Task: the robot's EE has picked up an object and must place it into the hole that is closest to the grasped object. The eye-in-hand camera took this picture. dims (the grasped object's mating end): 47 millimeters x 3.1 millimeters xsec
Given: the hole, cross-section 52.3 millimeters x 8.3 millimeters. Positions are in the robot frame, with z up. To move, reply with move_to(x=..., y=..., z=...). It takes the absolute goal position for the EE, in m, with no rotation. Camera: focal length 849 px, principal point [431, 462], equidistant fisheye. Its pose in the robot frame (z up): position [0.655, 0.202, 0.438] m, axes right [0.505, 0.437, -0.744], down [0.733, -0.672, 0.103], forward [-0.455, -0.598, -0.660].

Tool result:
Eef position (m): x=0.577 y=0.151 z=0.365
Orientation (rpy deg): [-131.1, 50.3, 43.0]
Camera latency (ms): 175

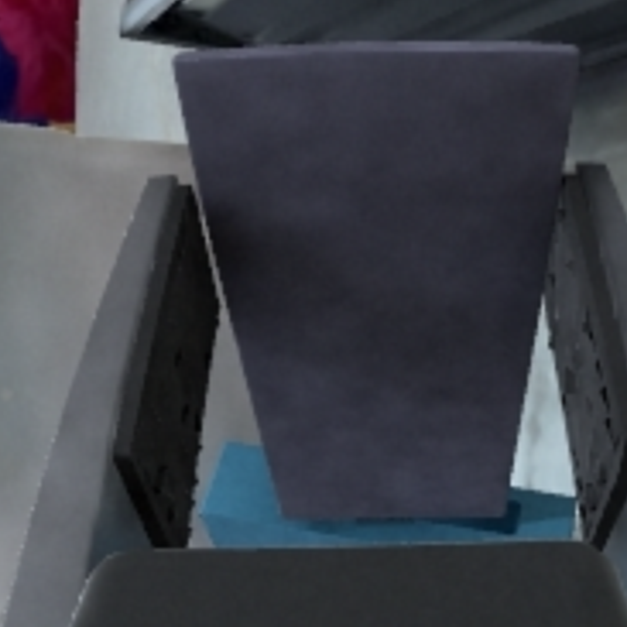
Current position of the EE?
x=0.577 y=0.151 z=0.365

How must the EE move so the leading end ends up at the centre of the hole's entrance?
move_to(x=0.573, y=0.150, z=0.360)

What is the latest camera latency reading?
175 ms
